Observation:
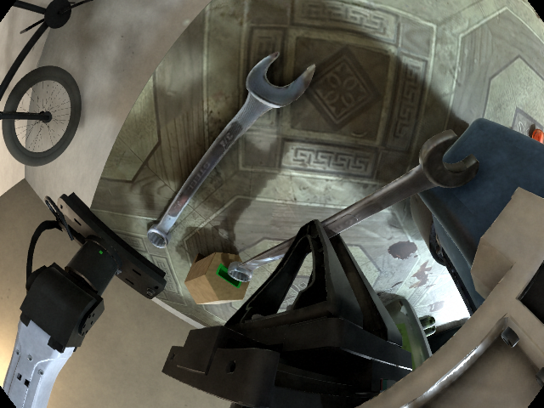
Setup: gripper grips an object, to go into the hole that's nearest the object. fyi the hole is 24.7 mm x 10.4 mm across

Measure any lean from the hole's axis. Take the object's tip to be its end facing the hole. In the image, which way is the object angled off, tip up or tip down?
Tip down
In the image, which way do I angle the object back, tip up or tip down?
Tip up
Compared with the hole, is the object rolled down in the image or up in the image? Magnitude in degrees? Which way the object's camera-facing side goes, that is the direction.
down, 4°
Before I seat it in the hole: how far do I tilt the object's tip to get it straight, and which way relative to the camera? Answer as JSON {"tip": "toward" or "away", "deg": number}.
{"tip": "toward", "deg": 3}
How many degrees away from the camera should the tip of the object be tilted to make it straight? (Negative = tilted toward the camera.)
-3°
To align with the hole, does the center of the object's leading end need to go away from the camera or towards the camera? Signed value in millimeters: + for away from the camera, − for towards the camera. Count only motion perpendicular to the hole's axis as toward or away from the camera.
-3
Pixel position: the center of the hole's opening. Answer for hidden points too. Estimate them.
(229, 276)
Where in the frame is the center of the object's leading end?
(234, 274)
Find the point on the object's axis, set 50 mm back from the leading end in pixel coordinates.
(265, 261)
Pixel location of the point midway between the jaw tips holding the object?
(321, 232)
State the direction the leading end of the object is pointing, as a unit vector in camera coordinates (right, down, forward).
[-0.63, 0.44, 0.64]
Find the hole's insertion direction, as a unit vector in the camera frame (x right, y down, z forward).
[-0.68, 0.42, 0.61]
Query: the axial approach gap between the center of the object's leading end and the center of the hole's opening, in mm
3 mm
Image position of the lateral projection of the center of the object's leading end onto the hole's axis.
(231, 275)
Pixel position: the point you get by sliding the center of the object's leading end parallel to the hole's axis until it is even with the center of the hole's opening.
(232, 275)
